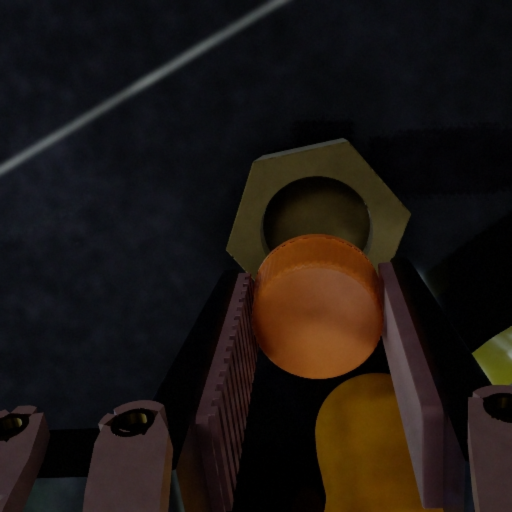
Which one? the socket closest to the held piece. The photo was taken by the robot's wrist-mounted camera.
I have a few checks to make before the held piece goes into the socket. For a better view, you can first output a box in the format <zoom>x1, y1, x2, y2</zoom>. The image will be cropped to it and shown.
<zoom>180, 130, 480, 430</zoom>
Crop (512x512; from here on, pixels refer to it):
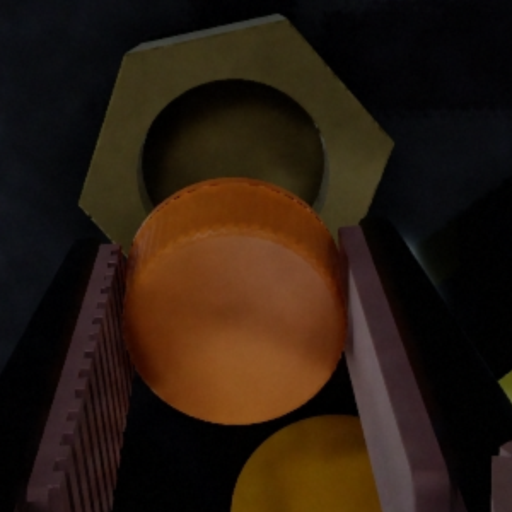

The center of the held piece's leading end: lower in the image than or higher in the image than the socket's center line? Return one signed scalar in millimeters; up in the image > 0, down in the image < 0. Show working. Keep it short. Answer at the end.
Leading end at (232, 279), socket at (232, 175)
Gap along the axis ≈ 34.5 mm
Pushed straight in, it lands at (232, 223)
Its miss has a component of 47.9 px down in the image
Scale that way ≈ 5.29 px/mm
Offset = 47.9 / 5.29 = 9.1 mm
Answer: -9.1

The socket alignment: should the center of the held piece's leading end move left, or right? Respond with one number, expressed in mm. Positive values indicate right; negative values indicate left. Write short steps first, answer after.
Leading end at (232, 279), socket at (232, 175)
Gap along the axis ≈ 34.5 mm
Pushed straight in, it lands at (232, 223)
Its miss has a component of 1.7 px right
Scale that way ≈ 5.45 px/mm
Offset = 1.7 / 5.45 = 0.3 mm
Answer: -0.3

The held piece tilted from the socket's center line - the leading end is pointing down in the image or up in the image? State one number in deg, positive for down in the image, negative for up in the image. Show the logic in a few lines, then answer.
Leading end at (232, 279)
10 mm back along its center line: (233, 307)
If it were straight, that would be at (232, 300)
The difference has a component of 7.3 px down in the image
At about 6.79 px/mm, that's 7.3 / 6.79 = 1.1 mm
Its tail end leans asin(1.1 / 10) = 6° that way, so its leading end points up in the image
Answer: -6

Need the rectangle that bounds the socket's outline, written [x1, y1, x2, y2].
[136, 78, 329, 266]

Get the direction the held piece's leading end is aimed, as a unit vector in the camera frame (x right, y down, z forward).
[0.10, -0.34, 0.94]
